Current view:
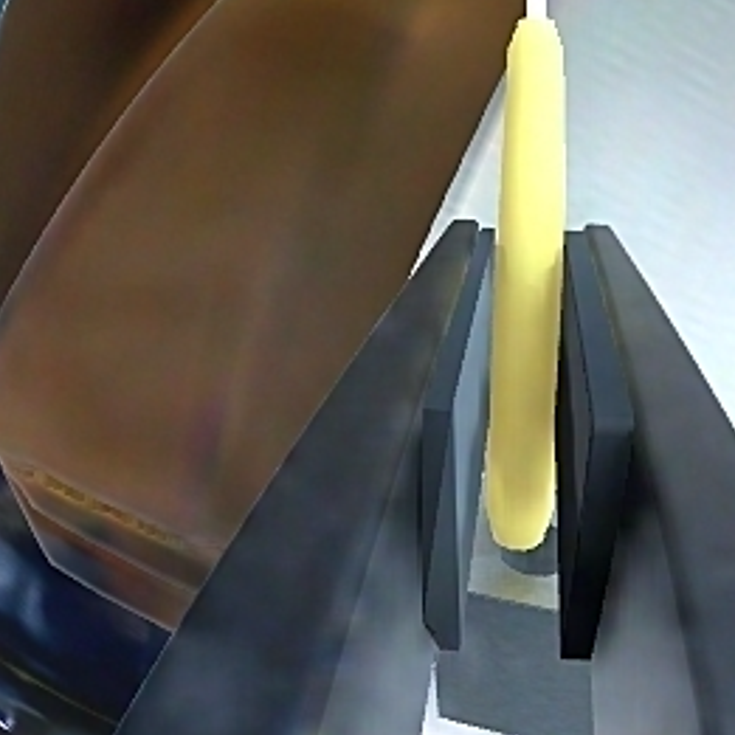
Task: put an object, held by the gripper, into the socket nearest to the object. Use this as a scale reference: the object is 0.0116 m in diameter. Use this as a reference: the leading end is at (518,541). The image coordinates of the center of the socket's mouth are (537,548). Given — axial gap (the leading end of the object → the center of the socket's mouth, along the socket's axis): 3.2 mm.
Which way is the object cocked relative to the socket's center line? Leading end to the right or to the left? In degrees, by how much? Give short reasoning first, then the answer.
Leading end at (518,541)
50 mm back along its center line: (529,266)
If it were straight, that would be at (533,269)
The difference has a component of 4.3 px to the left
At about 7.16 px/mm, that's 4.3 / 7.16 = 0.6 mm
Its tail end leans asin(0.6 / 50) = 1° that way, so its leading end points to the right
Answer: 1° right
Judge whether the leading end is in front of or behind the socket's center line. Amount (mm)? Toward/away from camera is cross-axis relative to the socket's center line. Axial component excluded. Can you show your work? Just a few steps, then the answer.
Leading end at (518,541), socket at (537,548)
Gap along the axis ≈ 3.2 mm
Pushed straight in, it lands at (517,554)
Its miss has a component of 7.7 px toward the viewer
Scale that way ≈ 3.73 px/mm
Offset = 7.7 / 3.73 = 2.1 mm
Answer: 2.1 mm in front
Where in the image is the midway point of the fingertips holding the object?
(527,316)
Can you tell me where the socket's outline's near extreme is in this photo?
(535,576)
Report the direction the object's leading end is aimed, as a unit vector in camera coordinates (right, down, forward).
[-0.01, 0.92, 0.40]
